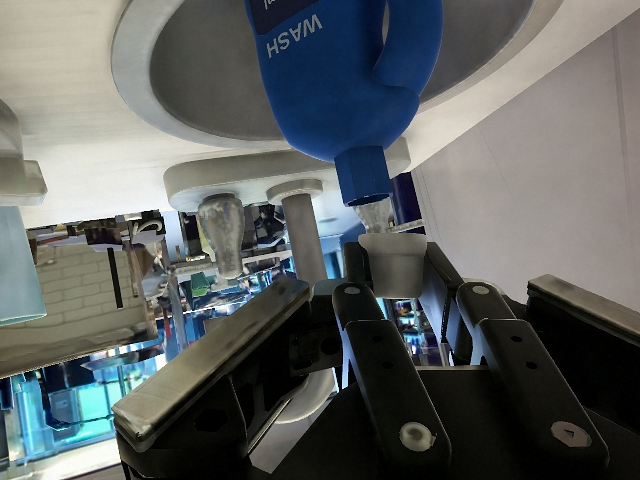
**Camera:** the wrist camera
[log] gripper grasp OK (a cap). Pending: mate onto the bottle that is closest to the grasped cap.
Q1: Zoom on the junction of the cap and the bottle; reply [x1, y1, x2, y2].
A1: [280, 140, 450, 310]
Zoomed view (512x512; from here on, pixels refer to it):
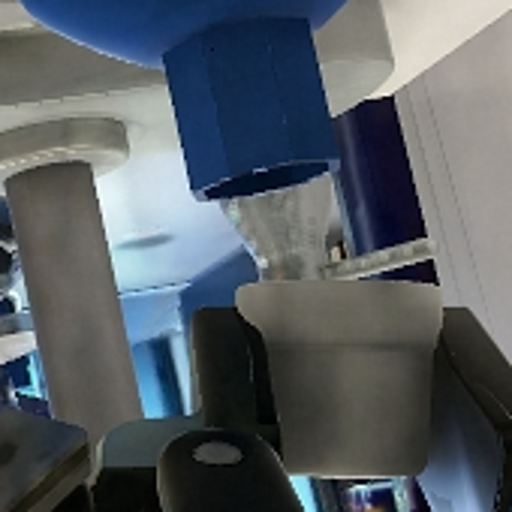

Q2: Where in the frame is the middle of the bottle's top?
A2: [267, 181]

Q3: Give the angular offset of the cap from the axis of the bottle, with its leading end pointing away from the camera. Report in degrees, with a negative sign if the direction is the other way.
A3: 0

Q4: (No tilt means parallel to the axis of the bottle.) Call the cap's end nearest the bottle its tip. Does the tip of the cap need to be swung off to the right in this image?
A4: No.

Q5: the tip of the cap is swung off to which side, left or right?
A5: right

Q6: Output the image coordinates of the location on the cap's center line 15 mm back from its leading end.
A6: [338, 408]

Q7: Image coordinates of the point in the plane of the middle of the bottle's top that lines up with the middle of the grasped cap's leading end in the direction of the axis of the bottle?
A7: [311, 171]

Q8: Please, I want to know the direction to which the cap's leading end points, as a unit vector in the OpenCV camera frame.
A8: [0.01, -1.00, 0.07]

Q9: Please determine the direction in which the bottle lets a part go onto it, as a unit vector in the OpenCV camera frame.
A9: [-0.21, -0.97, 0.11]

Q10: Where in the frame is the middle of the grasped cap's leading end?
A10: [338, 287]

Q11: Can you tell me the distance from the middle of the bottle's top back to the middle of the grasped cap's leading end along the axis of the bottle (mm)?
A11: 15
